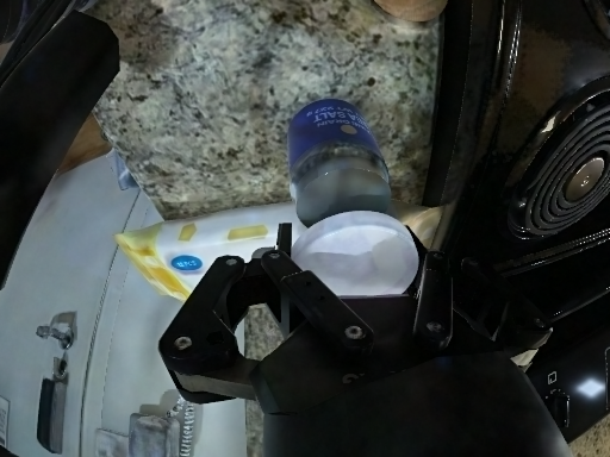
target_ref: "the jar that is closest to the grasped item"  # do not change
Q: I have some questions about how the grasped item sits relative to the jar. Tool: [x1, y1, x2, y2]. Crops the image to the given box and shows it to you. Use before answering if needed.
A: [230, 100, 480, 350]
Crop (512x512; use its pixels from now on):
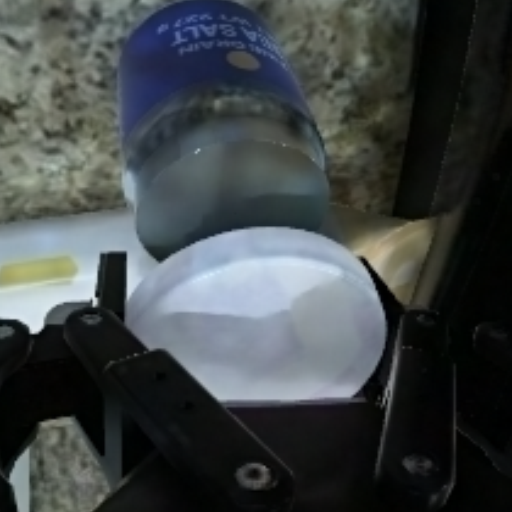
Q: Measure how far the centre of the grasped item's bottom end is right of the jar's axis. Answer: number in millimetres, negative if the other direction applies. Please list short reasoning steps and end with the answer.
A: Leading end at (250, 332), jar at (234, 217)
Gap along the axis ≈ 39.4 mm
Pushed straight on, it lands at (225, 219)
Its miss has a component of 9.4 px left
Scale that way ≈ 3.39 px/mm
Offset = 9.4 / 3.39 = 2.8 mm
Answer: -2.8
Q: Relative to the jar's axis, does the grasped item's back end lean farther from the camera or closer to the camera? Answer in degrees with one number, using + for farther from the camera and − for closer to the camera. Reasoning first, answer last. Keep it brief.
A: Leading end at (250, 332)
10 mm back along its center line: (255, 362)
If it were straight, that would be at (257, 366)
The difference has a component of 4.0 px closer to the camera
At about 1.9 px/mm, that's 4.0 / 1.9 = 2.1 mm
Its back end leans asin(2.1 / 10) = 12° that way, so its leading end points farther from the camera
Answer: -12
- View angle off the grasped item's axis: 47 deg
